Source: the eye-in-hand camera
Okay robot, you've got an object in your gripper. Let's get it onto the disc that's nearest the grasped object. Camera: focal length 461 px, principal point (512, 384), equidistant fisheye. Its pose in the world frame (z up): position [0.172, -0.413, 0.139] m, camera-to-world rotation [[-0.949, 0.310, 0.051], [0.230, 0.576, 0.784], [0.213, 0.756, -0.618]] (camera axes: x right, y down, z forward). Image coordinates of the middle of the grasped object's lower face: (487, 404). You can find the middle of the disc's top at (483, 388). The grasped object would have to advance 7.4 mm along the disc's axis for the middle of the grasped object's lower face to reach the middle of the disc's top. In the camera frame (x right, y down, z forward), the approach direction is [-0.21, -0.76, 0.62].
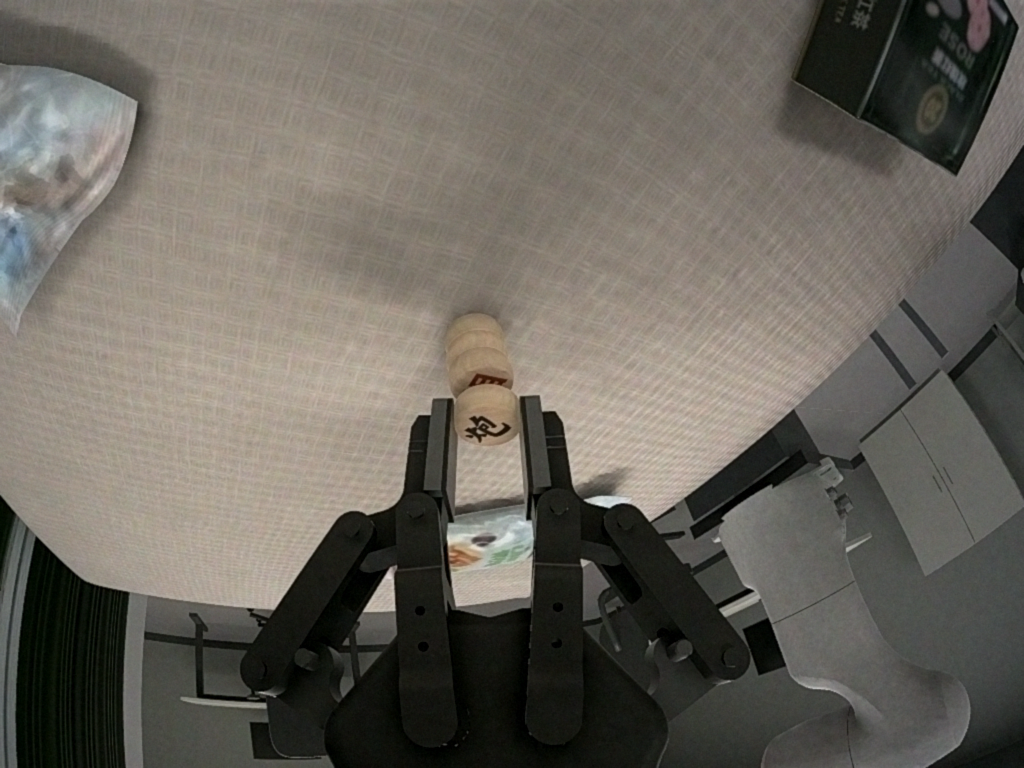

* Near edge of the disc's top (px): (478, 368)

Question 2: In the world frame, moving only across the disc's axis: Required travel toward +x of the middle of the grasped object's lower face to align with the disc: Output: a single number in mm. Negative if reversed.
0.1
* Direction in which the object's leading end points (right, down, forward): [-0.05, -0.73, 0.69]

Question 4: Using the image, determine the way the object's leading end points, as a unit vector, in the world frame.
[-0.15, 0.11, -0.98]

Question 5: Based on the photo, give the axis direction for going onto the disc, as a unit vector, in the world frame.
[0.00, 0.00, -1.00]
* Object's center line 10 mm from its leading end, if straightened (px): (492, 427)

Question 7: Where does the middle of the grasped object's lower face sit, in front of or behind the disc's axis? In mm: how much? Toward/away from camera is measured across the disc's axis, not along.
Behind, 0.3 mm
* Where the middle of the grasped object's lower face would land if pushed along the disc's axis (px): (483, 388)

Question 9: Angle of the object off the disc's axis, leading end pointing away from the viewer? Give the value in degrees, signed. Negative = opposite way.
5

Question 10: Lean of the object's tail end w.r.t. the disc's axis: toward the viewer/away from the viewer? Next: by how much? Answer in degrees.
Toward, 5 degrees
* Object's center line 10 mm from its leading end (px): (487, 426)
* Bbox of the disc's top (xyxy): [452, 367, 514, 407]
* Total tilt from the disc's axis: 11 degrees
